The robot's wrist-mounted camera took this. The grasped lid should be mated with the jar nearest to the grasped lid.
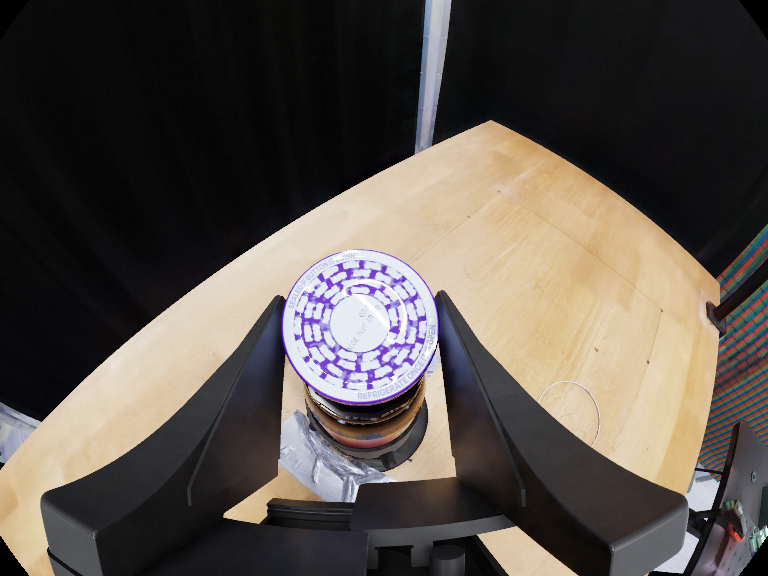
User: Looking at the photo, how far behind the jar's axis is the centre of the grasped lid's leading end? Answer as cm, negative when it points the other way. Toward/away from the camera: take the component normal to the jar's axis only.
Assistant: +0.5

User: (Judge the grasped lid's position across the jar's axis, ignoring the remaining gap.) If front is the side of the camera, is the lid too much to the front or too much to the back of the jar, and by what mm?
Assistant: Too much to the back, 5 mm.

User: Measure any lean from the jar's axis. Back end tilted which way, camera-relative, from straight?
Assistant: Toward the camera.

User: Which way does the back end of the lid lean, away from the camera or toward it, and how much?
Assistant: Toward the camera, 15 degrees.

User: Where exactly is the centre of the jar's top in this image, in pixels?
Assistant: [362, 356]

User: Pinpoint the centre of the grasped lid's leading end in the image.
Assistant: [360, 326]

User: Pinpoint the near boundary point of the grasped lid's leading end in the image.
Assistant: [367, 405]

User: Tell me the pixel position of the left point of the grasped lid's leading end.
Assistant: [283, 331]

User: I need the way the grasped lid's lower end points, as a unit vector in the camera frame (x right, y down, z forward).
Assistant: [-0.04, 0.32, 0.95]

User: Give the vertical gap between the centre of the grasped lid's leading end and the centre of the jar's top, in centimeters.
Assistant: 2.0 cm

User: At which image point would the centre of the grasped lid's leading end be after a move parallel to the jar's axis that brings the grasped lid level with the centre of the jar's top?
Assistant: [361, 345]

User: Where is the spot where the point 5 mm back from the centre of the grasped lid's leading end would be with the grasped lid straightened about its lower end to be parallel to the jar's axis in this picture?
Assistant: [359, 320]

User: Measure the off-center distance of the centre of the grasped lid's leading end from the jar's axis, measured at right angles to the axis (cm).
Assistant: 0.5 cm
